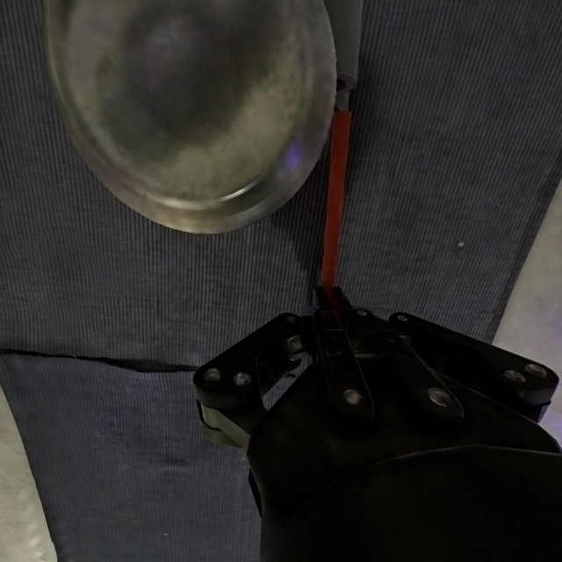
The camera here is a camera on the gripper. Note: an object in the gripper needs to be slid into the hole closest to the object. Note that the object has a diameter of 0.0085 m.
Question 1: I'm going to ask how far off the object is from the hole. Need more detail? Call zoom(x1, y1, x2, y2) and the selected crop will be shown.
zoom(270, 60, 390, 180)
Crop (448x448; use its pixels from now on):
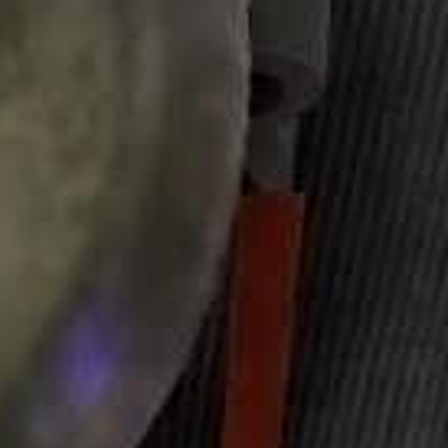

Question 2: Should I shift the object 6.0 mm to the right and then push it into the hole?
Not yet. That move goes the wrong way. Tilt the object's tail end 5.9° nearer to the camera, pivoting on its leading end. Move the object 6.0 mm to the left. Then slide it straight in.

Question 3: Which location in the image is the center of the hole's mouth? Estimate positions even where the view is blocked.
(233, 98)

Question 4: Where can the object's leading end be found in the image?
(272, 199)

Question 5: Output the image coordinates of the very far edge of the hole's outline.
(233, 121)

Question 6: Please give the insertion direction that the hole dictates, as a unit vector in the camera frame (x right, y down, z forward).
[0.00, -0.95, -0.31]

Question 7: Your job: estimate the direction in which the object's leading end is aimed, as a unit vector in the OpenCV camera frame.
[0.00, -0.91, -0.41]

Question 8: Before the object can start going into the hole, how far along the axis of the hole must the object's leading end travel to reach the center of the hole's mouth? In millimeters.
11.4 mm

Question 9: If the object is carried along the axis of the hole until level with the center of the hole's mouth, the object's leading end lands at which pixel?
(278, 100)

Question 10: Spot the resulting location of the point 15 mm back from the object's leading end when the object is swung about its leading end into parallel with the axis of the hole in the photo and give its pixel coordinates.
(264, 320)
